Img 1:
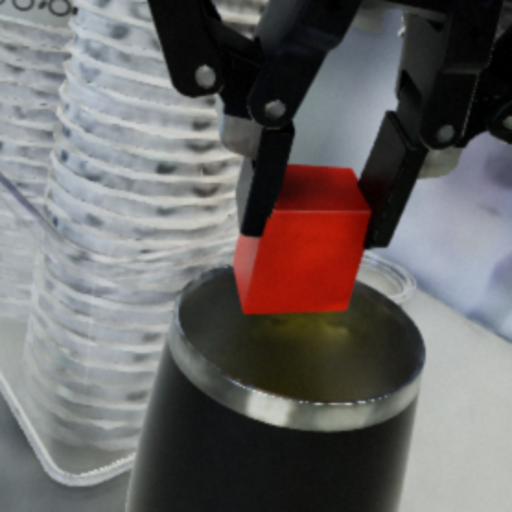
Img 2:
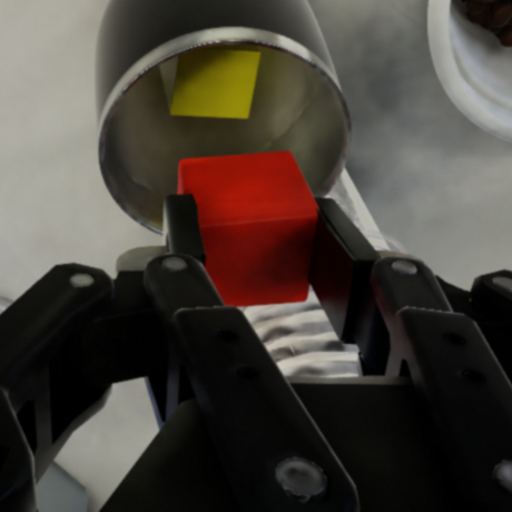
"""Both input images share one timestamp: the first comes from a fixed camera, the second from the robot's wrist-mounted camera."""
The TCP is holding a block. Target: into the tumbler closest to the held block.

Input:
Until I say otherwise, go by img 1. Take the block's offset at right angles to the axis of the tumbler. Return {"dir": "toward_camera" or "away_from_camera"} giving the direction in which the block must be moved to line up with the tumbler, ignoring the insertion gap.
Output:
{"dir": "toward_camera"}
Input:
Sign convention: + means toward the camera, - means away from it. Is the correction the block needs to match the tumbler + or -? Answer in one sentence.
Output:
The correction is +.
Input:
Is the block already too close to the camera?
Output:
No
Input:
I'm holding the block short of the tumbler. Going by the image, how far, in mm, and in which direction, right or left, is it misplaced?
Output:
6 mm, left
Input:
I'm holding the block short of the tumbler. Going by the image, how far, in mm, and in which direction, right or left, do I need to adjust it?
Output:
6 mm, right
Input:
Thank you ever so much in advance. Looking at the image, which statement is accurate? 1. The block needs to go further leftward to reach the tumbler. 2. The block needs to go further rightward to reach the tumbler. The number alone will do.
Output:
2
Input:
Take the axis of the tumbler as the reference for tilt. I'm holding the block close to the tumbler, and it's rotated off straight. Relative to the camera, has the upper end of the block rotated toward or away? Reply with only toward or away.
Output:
toward
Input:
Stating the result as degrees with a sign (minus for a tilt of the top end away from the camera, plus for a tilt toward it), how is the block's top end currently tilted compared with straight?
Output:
+3°
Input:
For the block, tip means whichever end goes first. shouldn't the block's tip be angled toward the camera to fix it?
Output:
yes
